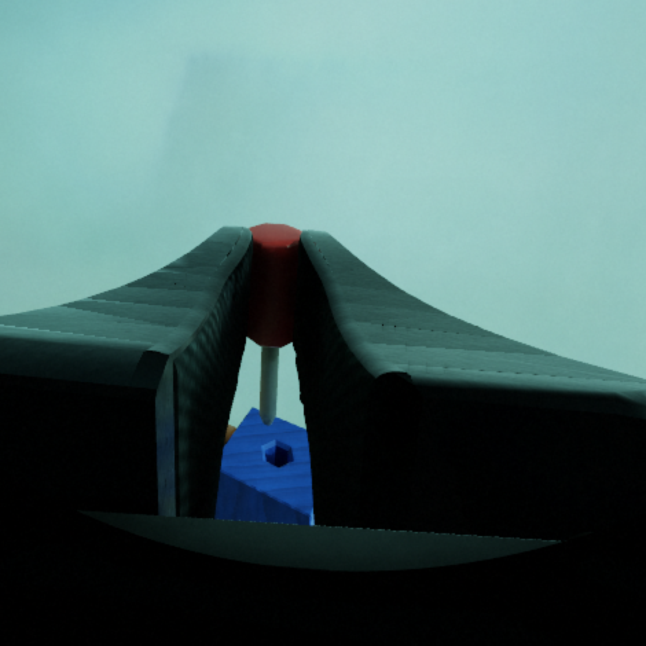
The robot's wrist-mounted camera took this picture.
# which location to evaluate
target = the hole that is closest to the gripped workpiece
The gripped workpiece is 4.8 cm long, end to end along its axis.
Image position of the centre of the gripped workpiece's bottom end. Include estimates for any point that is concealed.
(267, 422)

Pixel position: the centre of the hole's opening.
(277, 453)

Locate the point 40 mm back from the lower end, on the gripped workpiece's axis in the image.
(273, 266)

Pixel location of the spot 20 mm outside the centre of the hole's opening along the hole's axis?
(281, 376)

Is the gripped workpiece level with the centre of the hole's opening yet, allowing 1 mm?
No

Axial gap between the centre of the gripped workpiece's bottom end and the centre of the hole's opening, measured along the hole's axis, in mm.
6 mm

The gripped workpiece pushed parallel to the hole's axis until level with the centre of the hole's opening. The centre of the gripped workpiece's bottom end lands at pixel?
(266, 446)

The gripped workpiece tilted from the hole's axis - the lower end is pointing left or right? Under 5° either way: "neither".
neither

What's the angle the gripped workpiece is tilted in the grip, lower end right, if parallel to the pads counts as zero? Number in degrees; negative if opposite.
0

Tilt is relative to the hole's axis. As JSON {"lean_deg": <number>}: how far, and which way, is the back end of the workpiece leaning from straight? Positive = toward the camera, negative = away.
{"lean_deg": 2}

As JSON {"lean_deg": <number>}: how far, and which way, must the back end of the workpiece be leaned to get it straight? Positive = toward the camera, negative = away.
{"lean_deg": -2}

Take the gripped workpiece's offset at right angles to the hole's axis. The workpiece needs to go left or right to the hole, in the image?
Right

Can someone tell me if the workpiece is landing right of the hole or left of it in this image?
It's landing left of it.

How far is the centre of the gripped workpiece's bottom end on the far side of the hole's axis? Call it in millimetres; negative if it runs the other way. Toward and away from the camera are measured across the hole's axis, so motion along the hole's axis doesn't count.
+2

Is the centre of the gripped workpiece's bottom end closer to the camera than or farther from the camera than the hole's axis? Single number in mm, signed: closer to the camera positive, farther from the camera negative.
-2
